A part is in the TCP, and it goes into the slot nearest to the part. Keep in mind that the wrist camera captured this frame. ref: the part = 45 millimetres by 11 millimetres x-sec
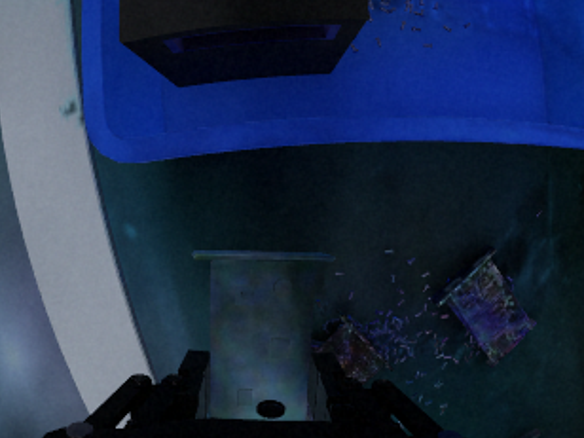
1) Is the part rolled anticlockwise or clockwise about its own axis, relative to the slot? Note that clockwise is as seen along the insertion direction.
Clockwise
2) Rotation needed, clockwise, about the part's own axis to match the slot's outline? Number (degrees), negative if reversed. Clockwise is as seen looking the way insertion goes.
-14
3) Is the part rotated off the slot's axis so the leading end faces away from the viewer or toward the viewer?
Away
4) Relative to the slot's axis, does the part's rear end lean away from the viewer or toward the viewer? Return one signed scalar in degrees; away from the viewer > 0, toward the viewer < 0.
-7
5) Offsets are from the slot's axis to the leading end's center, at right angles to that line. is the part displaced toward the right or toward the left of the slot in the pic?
toward the left
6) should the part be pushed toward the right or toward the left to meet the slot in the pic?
toward the right
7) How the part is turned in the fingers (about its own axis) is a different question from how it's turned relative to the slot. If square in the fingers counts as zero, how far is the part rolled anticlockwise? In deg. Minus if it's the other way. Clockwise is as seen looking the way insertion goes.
-12
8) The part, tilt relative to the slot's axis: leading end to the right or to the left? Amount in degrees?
8 deg right
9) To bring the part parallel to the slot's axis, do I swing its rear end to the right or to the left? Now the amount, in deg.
8 deg right
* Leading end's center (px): [263, 253]
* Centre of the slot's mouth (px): [252, 36]
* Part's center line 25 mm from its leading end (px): [260, 328]
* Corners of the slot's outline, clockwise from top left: [172, 39], [331, 25], [325, 38], [181, 51]
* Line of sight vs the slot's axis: 71 deg
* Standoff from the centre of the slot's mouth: 70 mm
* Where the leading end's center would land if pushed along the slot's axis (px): [246, 37]
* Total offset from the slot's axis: 2 mm
